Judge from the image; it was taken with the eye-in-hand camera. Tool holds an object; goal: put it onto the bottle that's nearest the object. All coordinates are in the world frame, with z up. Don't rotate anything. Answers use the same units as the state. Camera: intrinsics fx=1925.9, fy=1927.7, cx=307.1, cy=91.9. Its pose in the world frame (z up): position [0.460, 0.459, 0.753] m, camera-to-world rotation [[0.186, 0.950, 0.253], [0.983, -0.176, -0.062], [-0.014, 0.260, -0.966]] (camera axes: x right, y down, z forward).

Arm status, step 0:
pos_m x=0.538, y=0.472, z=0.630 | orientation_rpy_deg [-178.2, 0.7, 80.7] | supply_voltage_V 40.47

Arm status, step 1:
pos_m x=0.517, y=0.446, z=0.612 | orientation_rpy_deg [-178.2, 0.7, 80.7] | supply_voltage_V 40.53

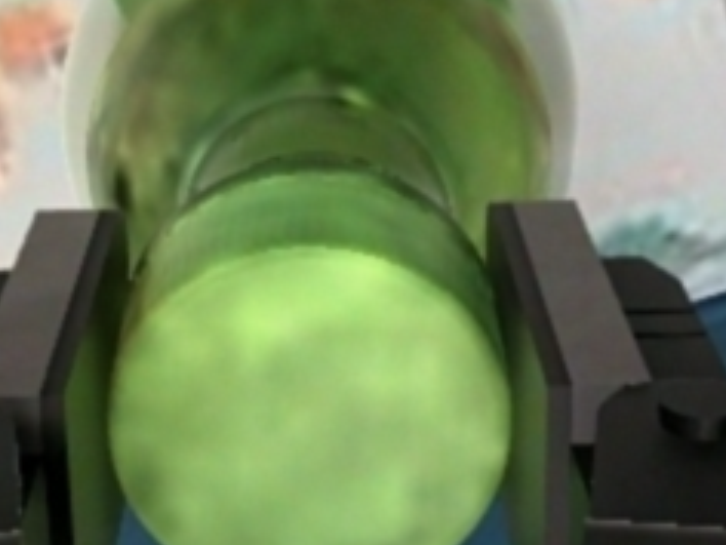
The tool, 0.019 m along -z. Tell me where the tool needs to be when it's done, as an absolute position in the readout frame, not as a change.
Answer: x=0.517, y=0.446, z=0.593
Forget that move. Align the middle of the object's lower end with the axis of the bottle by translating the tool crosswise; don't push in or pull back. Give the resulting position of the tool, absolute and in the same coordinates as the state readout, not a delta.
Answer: x=0.521, y=0.445, z=0.612
